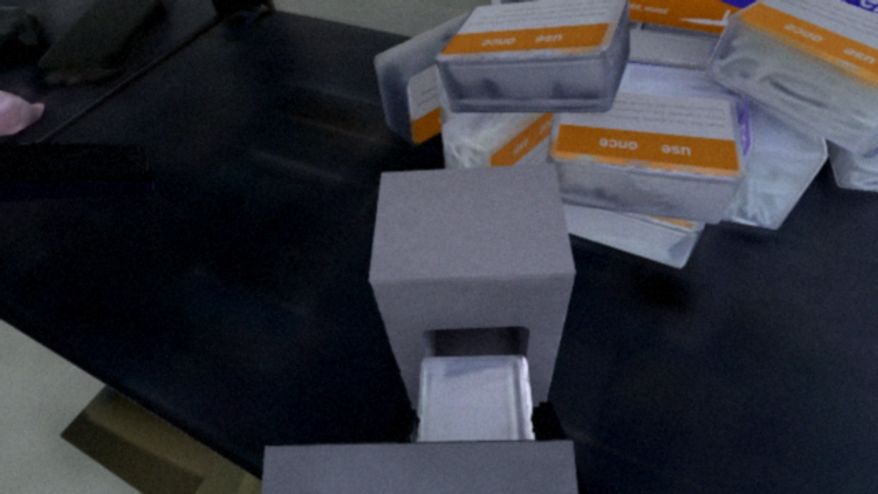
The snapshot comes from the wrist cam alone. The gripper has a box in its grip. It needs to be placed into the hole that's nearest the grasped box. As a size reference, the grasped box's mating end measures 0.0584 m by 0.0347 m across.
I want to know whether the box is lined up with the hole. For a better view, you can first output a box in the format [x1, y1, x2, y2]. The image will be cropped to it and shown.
[370, 260, 590, 480]
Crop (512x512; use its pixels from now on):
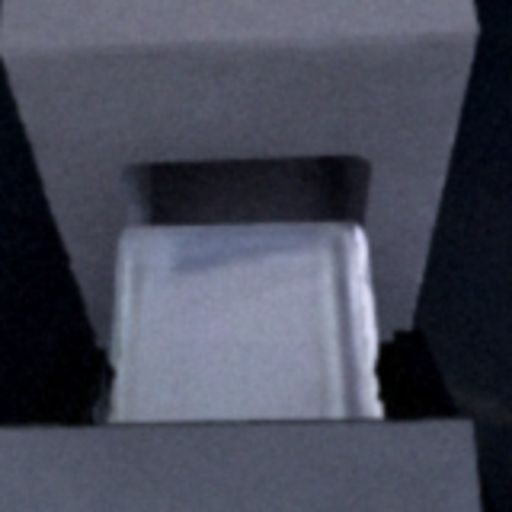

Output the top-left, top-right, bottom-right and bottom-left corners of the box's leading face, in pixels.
x=122, y=219, x=358, y=211, x=352, y=367, x=163, y=370

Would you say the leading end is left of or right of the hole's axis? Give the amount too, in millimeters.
Left, 0.1 mm

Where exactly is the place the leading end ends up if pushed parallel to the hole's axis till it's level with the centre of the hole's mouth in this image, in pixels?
x=246, y=242

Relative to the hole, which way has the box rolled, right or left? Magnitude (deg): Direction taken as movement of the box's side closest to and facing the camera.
Left, 2 degrees

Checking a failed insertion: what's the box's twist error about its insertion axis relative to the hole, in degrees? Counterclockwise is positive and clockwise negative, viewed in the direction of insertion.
2°

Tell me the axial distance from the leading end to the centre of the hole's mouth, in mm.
9.8 mm

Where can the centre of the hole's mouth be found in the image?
x=247, y=248

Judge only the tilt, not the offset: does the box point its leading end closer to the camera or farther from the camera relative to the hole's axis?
Farther

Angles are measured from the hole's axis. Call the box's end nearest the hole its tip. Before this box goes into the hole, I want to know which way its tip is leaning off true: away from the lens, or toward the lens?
Away from the lens
